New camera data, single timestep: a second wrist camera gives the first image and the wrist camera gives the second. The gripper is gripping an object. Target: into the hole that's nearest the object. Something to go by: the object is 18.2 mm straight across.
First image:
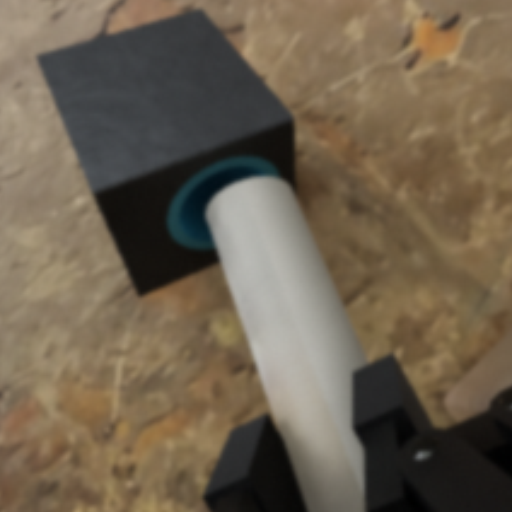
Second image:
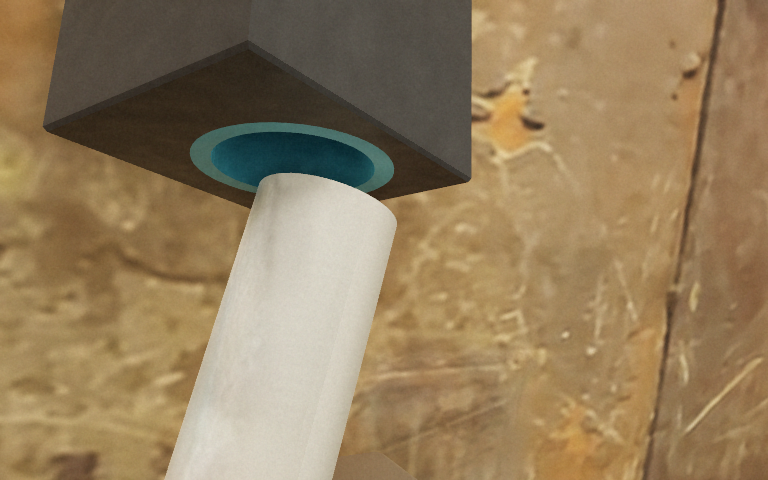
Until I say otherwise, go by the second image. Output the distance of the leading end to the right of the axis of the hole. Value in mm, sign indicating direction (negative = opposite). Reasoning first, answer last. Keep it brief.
Leading end at (328, 204), hole at (293, 165)
Gap along the axis ≈ 4.9 mm
Pushed straight in, it lands at (330, 168)
Its miss has a component of 37.0 px to the right
Scale that way ≈ 7.79 px/mm
Offset = 37.0 / 7.79 = 4.7 mm
Answer: 4.7
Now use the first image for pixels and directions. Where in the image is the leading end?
(249, 203)
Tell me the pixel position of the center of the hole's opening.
(226, 205)
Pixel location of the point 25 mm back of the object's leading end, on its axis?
(291, 313)
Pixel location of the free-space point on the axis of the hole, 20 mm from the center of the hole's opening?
(269, 273)
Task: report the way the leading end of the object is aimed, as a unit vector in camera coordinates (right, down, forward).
[-0.34, -0.80, 0.49]
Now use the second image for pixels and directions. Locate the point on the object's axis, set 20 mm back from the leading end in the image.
(284, 356)
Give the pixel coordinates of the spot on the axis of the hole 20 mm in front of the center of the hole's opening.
(282, 319)
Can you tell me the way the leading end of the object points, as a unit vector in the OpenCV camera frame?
[0.24, -0.93, 0.29]
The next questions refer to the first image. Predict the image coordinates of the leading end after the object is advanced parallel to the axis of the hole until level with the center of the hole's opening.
(239, 188)
